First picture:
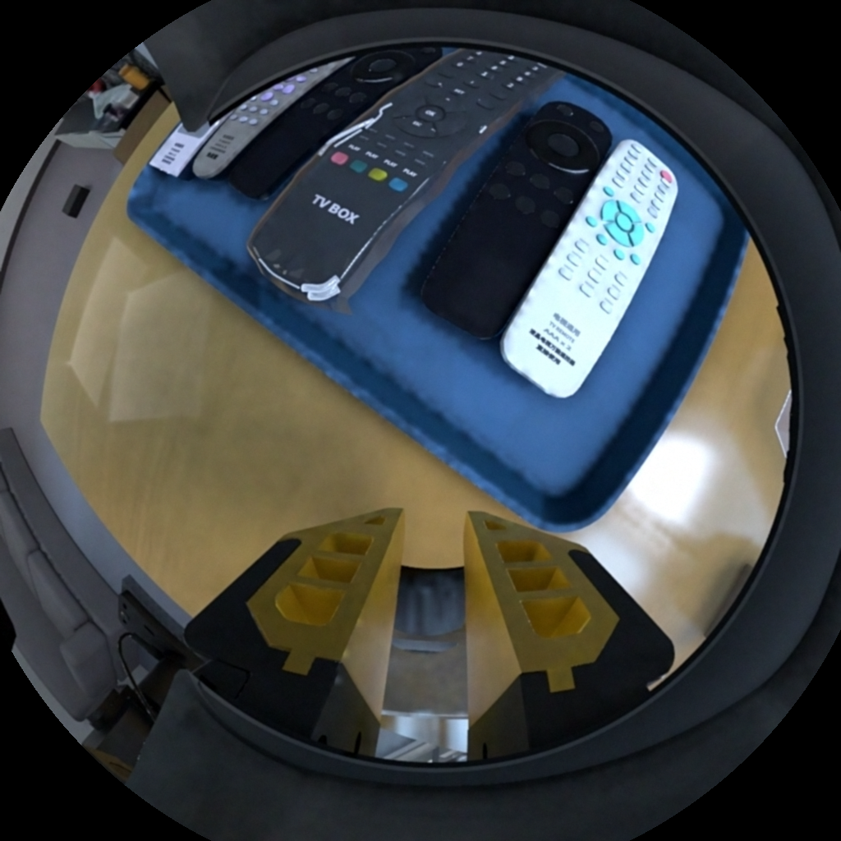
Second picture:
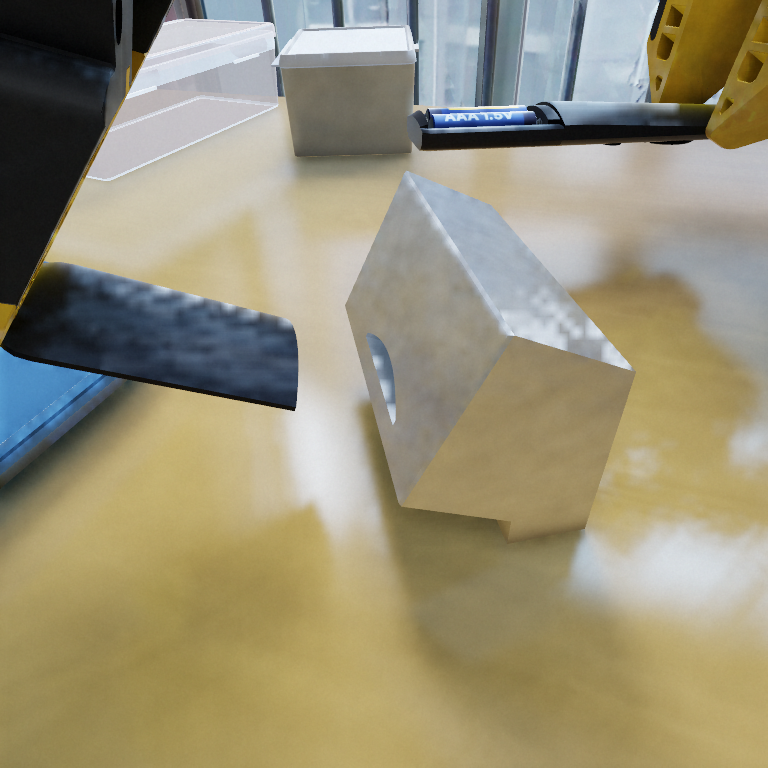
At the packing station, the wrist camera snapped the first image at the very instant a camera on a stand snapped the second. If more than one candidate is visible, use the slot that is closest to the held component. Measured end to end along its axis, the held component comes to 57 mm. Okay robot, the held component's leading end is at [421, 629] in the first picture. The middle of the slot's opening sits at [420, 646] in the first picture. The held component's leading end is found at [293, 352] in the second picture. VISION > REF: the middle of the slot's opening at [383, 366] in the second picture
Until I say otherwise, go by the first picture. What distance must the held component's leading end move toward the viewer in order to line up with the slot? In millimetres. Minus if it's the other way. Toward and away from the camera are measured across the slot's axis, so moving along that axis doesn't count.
+2.1
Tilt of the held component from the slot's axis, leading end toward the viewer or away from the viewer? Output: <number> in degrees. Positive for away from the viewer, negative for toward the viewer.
-1
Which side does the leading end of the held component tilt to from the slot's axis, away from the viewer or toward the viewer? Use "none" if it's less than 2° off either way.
none
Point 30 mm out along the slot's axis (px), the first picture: [421, 629]
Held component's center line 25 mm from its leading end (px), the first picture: [422, 608]
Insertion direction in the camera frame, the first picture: [-0.01, 0.83, 0.56]
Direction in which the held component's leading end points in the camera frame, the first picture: [-0.02, 0.83, 0.55]
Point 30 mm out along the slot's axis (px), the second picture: [270, 338]
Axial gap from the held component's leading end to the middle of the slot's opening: 23.6 mm
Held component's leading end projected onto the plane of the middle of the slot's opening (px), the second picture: [380, 373]
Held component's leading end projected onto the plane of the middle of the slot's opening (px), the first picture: [420, 643]
